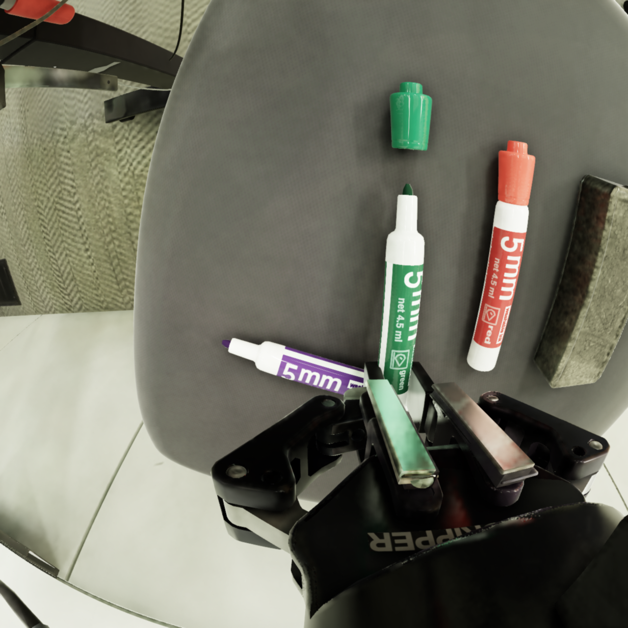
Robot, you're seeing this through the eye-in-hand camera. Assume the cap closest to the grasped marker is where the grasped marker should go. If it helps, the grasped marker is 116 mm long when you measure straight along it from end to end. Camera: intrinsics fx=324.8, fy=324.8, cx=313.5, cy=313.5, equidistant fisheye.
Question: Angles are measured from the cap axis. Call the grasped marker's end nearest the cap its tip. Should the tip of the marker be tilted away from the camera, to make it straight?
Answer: No

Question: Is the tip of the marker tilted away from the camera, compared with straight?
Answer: Yes

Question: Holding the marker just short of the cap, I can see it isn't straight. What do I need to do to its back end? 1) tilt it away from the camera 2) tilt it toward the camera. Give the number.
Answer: 1

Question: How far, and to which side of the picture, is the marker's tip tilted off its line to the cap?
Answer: 2° to the left

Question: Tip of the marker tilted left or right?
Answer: Left

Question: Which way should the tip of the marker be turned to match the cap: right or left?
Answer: Right
